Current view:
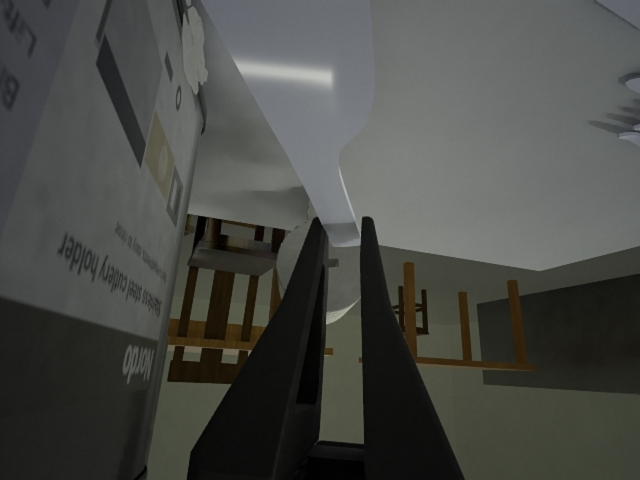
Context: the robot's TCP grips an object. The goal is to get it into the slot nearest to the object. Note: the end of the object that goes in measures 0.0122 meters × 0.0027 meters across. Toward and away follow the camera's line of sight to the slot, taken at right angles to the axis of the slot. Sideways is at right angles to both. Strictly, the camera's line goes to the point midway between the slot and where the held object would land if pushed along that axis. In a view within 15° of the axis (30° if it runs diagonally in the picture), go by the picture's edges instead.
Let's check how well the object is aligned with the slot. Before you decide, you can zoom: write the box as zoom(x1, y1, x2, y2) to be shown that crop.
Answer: zoom(290, 200, 400, 310)
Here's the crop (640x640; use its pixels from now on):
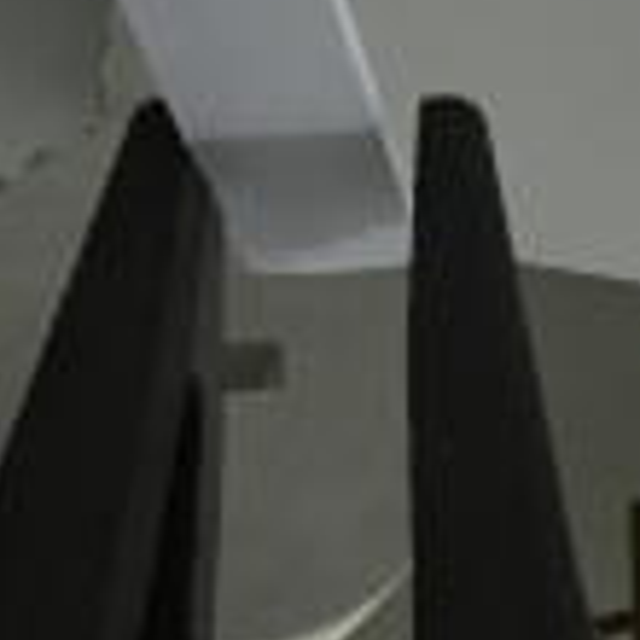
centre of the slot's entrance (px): (204, 369)
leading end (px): (336, 259)
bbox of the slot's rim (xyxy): [123, 339, 285, 396]
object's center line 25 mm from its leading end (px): (310, 167)
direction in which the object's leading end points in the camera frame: [0.13, 0.23, 0.96]
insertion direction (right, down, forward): [-0.08, 0.32, 0.94]
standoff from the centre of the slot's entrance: 4.14 cm
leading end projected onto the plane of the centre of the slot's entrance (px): (268, 404)
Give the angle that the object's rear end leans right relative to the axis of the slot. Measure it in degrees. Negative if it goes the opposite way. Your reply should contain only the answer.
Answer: -9
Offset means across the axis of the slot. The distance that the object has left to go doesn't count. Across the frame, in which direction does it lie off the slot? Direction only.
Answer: right
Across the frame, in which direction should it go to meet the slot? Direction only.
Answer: left
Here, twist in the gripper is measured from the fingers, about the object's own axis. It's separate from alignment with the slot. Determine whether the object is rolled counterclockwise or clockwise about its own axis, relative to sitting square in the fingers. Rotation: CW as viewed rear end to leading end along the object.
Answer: counterclockwise
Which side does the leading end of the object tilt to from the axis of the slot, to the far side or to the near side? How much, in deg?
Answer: 9° to the far side
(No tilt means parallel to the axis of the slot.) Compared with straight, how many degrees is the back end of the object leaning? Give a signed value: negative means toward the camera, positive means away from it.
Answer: -9°
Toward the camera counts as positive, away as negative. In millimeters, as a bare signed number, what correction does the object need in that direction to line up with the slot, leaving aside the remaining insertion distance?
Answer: -0.9
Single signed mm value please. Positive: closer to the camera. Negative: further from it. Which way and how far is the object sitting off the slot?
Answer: 0.9
